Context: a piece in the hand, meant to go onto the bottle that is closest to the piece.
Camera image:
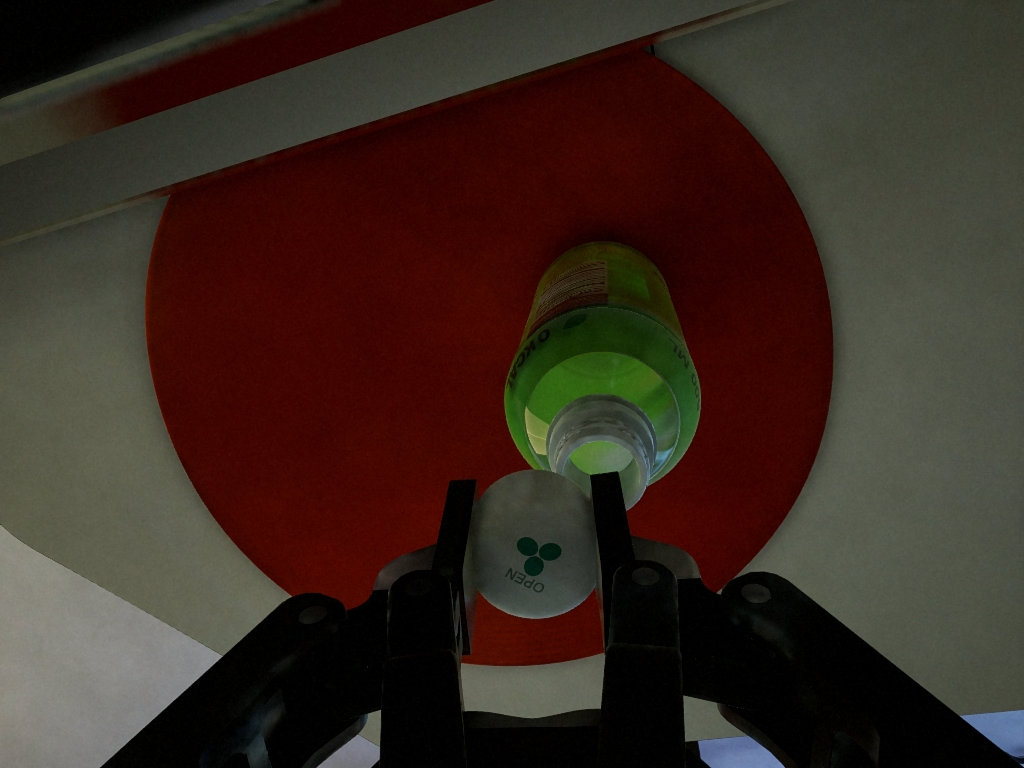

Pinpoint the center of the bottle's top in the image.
[601, 476]
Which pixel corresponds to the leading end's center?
[534, 524]
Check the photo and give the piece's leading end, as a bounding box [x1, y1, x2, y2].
[472, 467, 597, 579]
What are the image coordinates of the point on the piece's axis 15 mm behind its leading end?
[535, 557]
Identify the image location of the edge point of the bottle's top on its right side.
[647, 481]
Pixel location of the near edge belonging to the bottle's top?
[605, 433]
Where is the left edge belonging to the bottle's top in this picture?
[554, 472]
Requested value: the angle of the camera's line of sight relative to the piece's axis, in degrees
28°
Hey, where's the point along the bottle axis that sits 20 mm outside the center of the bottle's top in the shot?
[600, 512]
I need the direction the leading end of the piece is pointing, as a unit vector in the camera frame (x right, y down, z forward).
[0.02, -0.31, 0.95]
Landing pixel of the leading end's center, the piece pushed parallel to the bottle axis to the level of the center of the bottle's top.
[543, 474]
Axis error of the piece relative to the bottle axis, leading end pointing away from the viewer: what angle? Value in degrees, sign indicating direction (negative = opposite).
1
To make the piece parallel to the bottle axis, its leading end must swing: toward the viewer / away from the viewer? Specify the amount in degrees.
toward, 1°
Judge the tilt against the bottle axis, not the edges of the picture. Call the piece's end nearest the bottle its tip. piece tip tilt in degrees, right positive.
-5
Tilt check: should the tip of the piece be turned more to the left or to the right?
right
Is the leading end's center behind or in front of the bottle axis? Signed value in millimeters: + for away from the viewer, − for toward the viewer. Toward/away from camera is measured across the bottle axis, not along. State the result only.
0.9
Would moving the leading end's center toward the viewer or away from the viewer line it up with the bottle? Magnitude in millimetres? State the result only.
toward, 0.9 mm
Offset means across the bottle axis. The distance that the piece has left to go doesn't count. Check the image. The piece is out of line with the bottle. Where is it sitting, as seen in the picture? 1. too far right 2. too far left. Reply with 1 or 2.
2
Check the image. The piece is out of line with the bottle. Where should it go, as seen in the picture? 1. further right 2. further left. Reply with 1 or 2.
1
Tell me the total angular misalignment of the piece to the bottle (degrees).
5°
